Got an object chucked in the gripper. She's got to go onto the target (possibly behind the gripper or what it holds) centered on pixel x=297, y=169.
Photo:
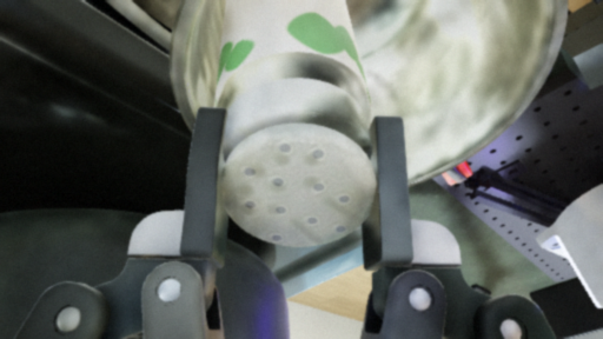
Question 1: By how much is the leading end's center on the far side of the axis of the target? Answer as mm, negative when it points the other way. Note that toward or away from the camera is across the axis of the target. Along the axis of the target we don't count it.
0.4

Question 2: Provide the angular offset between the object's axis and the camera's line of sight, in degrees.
42

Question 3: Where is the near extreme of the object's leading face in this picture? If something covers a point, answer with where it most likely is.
x=294, y=120

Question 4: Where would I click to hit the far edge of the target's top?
x=301, y=210

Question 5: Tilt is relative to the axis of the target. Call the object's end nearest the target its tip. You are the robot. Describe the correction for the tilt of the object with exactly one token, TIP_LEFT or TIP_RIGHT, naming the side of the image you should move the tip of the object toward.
TIP_LEFT

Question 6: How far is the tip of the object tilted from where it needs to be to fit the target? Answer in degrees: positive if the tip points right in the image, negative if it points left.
+4°

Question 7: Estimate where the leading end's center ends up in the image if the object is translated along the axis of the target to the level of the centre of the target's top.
x=297, y=170

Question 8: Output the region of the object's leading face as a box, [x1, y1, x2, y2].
[222, 120, 374, 234]

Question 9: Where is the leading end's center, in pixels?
x=298, y=184

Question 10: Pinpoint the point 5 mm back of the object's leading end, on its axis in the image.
x=298, y=198

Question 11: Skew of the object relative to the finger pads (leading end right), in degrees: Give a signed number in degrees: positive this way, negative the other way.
1

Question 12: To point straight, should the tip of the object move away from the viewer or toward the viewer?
toward

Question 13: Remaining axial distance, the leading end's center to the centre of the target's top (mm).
4.9 mm

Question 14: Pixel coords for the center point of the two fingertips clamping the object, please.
x=299, y=126
